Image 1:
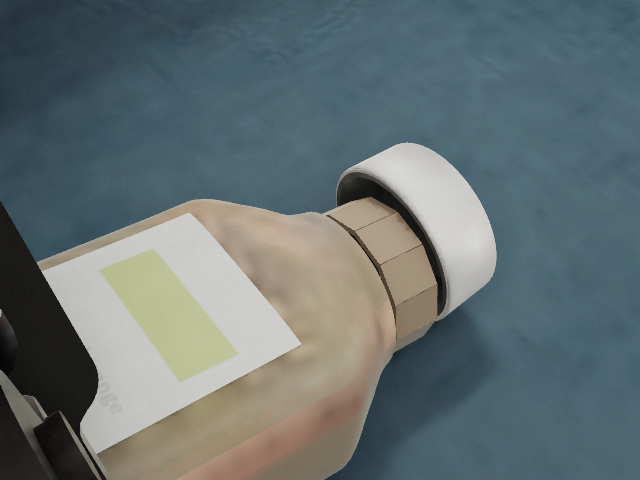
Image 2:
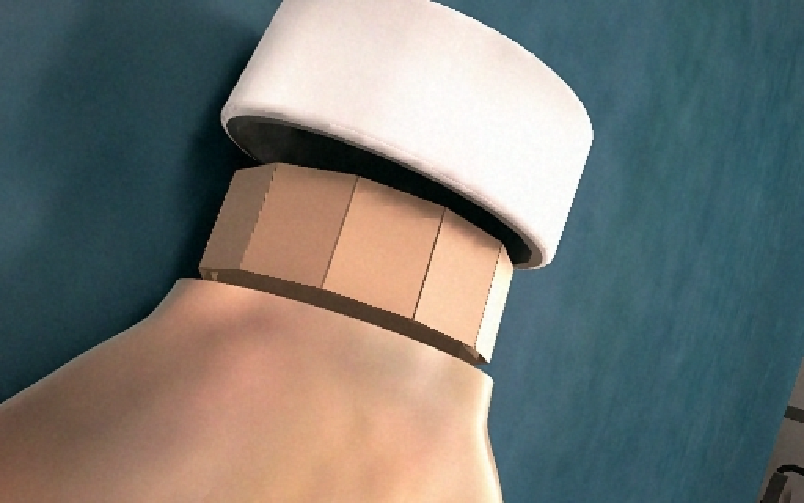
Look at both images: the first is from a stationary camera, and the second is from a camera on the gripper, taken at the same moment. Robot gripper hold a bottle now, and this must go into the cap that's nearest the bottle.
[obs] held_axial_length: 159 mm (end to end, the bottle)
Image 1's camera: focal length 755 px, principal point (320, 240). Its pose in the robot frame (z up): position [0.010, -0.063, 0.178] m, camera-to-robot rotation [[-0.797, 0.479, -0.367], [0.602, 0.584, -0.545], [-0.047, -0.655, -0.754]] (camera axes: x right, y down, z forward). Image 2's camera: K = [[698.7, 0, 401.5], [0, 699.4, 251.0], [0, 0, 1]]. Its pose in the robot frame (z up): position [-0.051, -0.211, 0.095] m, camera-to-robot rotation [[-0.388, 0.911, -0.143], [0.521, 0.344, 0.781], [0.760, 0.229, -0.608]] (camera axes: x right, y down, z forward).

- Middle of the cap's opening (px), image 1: (388, 247)
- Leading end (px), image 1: (386, 268)
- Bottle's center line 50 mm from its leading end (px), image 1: (198, 361)
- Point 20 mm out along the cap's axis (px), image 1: (320, 290)
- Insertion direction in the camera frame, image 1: [0.80, -0.48, 0.37]
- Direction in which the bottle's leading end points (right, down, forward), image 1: [0.81, -0.36, 0.46]
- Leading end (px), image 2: (372, 229)
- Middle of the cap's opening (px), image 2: (383, 200)
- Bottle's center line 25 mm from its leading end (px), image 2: (307, 431)
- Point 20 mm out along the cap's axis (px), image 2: (314, 358)
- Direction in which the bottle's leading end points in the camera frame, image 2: [0.28, -0.93, 0.25]
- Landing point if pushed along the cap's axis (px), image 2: (382, 206)
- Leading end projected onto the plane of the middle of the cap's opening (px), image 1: (396, 261)

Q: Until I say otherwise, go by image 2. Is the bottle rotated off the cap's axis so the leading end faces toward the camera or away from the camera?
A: Away

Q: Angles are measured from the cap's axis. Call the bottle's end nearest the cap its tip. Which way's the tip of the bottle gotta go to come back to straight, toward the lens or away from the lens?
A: Toward

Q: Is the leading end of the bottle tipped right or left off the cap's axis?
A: Left

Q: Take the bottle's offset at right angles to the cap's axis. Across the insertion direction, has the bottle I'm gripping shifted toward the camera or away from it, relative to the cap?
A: It has shifted away from the camera.
